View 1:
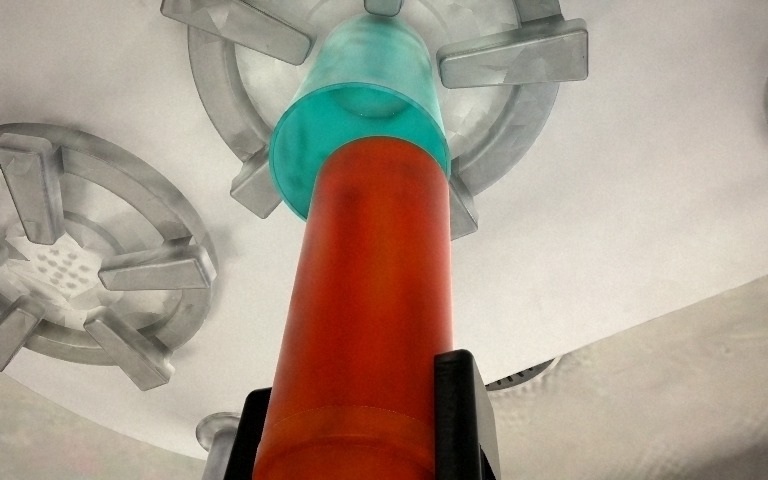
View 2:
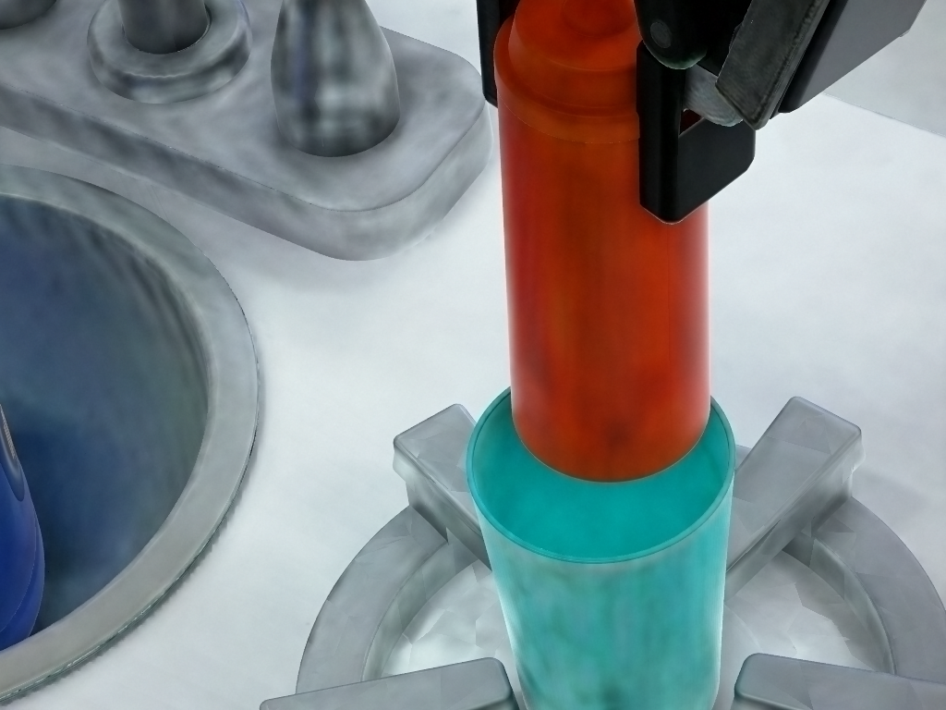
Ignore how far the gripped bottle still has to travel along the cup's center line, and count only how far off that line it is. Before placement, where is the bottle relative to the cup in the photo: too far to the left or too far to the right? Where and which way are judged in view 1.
It's too far to the right.

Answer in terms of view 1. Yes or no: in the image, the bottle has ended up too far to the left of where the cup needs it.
No

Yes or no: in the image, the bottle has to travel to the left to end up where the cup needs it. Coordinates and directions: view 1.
Yes

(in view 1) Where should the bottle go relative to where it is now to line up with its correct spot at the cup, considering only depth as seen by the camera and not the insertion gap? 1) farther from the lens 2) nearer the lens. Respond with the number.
2

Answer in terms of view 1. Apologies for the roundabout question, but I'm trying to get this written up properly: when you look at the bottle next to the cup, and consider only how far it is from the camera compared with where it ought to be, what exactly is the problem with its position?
It's too far from the camera

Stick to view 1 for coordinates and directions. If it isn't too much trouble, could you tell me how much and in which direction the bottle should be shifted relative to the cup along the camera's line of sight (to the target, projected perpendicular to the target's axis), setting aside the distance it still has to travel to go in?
4.4 mm toward the camera
